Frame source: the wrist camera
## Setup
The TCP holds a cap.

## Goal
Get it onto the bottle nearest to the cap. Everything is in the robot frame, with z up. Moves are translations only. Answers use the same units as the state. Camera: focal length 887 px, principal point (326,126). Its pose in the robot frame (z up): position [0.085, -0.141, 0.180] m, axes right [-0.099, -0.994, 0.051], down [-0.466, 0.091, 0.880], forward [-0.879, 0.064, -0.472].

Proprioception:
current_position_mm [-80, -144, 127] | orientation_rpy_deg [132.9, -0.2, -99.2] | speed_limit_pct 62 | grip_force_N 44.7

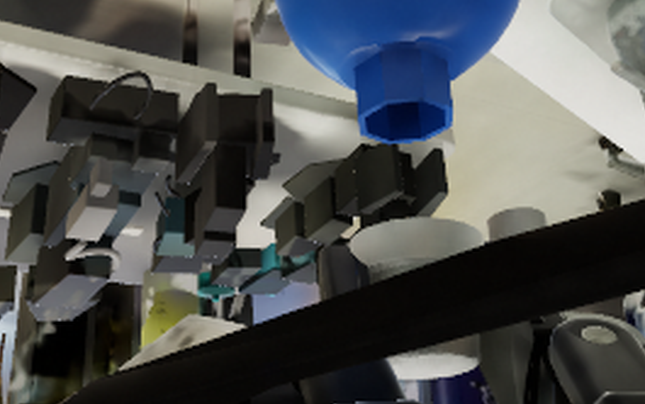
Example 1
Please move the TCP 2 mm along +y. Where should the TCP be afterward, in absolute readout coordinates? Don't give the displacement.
[-80, -142, 127]

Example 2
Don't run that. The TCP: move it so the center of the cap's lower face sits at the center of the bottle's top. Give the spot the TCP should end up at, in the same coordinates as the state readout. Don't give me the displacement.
[-79, -144, 102]
